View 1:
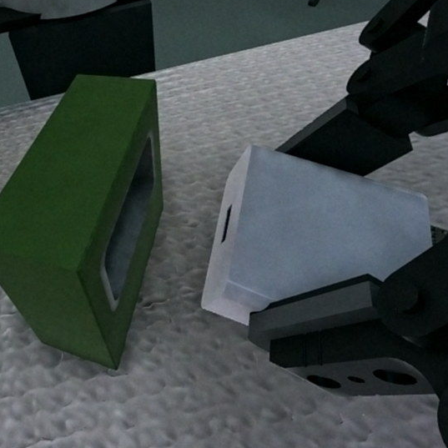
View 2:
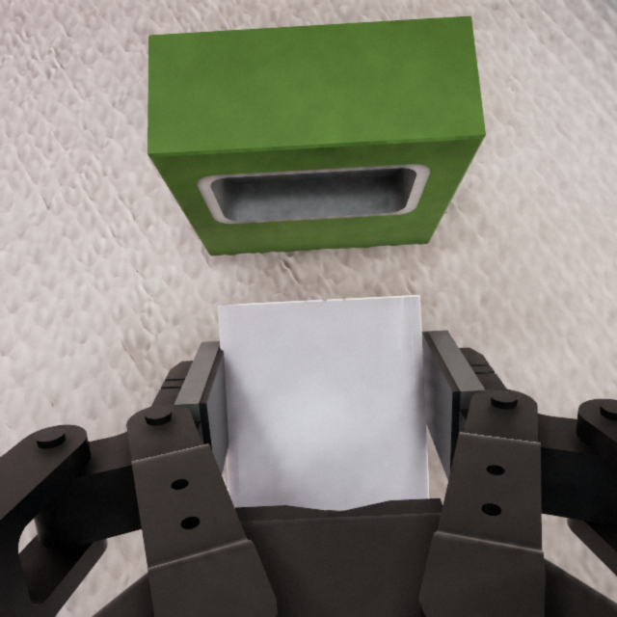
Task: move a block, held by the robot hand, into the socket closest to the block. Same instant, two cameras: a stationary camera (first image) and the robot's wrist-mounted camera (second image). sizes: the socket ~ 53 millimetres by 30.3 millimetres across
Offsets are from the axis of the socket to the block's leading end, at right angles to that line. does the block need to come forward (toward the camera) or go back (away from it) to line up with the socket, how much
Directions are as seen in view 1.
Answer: back, 3.1 mm
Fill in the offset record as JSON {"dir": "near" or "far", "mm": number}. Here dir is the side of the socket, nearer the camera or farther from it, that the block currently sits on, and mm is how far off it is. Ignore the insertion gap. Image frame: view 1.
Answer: {"dir": "near", "mm": 3.1}
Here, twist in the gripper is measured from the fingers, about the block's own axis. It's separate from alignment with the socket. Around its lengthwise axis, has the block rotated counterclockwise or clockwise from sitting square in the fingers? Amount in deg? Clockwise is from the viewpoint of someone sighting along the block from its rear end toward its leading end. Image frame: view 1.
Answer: Counterclockwise, 10.4 deg
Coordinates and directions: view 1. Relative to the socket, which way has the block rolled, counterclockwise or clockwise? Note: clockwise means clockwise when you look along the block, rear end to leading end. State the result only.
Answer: Counterclockwise
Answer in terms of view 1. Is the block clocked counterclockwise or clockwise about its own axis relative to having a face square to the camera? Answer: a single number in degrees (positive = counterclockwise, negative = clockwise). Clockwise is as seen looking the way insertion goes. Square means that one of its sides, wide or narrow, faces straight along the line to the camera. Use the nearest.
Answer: -25.5
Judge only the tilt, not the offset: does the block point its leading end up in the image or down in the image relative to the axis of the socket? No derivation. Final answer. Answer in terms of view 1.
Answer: Up
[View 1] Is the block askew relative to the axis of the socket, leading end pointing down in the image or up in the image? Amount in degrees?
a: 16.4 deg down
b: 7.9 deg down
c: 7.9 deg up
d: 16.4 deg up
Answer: c
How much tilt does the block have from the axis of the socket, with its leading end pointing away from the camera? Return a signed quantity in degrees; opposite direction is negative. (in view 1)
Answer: -11.6
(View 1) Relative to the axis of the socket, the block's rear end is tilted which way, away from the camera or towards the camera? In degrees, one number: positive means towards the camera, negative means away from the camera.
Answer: -11.6
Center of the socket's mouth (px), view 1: (133, 214)
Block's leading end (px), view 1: (226, 223)
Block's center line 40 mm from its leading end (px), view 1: (364, 269)
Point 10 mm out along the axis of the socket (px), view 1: (162, 220)
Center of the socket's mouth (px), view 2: (314, 197)
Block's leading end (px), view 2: (322, 300)
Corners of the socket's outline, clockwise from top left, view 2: (207, 178), (419, 167), (404, 212), (226, 222)
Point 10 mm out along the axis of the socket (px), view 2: (315, 231)
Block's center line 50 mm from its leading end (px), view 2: (331, 493)
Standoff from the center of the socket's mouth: 3.01 cm
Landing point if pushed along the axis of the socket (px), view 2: (316, 190)
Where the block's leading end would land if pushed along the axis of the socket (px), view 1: (133, 205)
